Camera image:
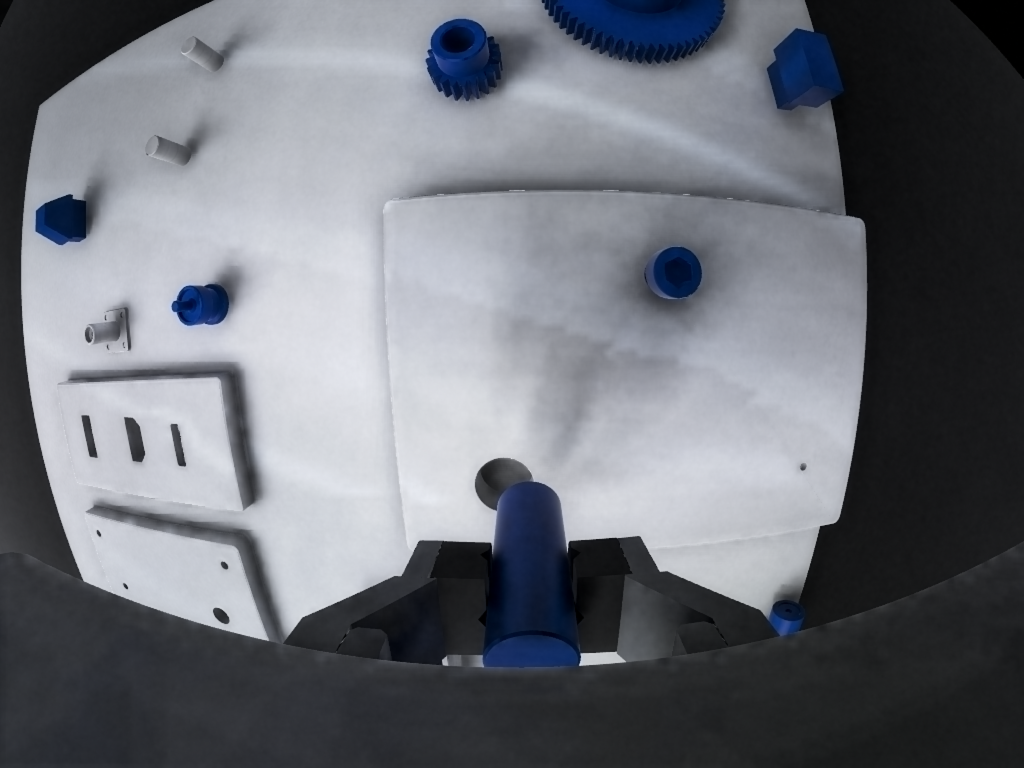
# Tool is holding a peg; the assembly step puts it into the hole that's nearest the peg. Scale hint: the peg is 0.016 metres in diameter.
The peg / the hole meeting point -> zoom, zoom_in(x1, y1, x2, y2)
zoom_in(320, 350, 680, 710)
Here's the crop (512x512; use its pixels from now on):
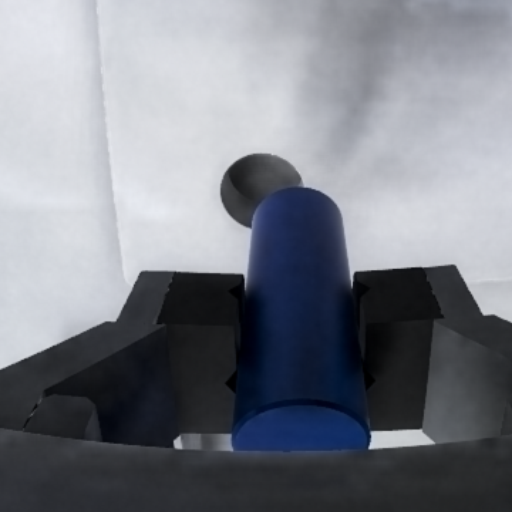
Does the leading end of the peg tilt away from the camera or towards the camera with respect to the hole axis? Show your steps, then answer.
If it were straight, the peg would be seen about 26° from end-on
It's seen about 32° from end-on
Its back end leans 32 - 26 = 6° away from the camera, so its leading end points towards the camera
Final answer: Towards
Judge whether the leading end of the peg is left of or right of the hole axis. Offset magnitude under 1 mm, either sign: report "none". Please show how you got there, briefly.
Leading end at (297, 224), hole at (262, 192)
Gap along the axis ≈ 16.1 mm
Pushed straight in, it lands at (297, 189)
Its miss has a component of 34.6 px right
Scale that way ≈ 4.99 px/mm
Offset = 34.6 / 4.99 = 6.9 mm
Final answer: Right
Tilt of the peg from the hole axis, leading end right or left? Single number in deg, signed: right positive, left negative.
-1
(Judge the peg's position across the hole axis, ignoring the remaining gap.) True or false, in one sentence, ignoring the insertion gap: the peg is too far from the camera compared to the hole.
False, it is not too far from the camera.
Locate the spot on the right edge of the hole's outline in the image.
(304, 195)
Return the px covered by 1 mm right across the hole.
5.0
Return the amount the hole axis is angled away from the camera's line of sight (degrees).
24°
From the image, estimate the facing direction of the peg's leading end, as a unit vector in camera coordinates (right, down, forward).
[0.02, -0.29, 0.96]
